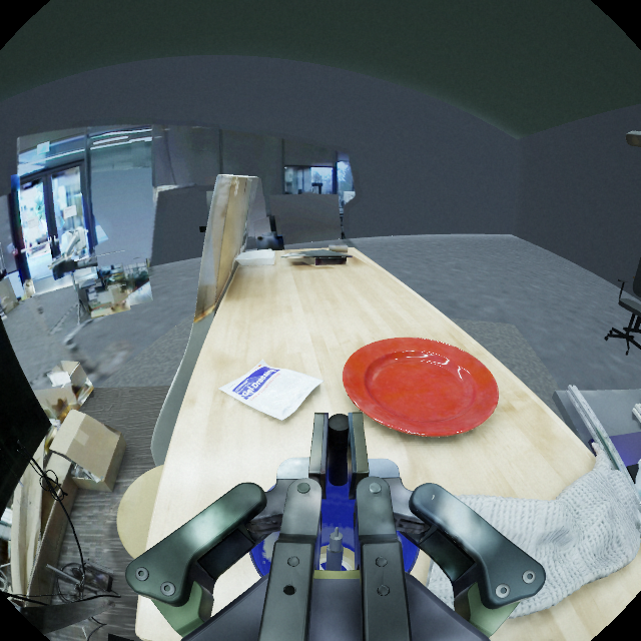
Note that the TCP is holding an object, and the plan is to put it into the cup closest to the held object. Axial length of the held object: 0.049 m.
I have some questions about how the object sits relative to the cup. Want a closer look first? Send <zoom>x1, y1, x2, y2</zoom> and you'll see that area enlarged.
<zoom>170, 271, 540, 641</zoom>
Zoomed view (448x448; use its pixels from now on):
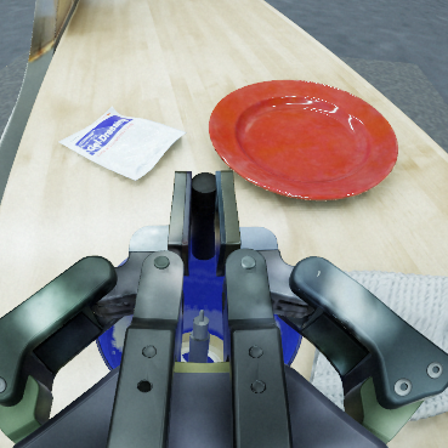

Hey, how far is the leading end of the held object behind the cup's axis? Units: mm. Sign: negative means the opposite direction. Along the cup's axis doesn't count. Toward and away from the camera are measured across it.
34

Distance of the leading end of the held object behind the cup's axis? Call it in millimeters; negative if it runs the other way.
34

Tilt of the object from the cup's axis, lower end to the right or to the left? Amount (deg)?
right, 1°
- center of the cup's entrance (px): (199, 313)
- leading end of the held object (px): (204, 249)
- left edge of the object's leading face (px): (191, 249)
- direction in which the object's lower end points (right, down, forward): [0.03, 0.89, 0.45]
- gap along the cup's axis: 1 mm
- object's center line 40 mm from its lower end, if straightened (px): (207, 194)
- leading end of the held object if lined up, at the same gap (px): (199, 313)
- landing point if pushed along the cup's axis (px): (204, 250)
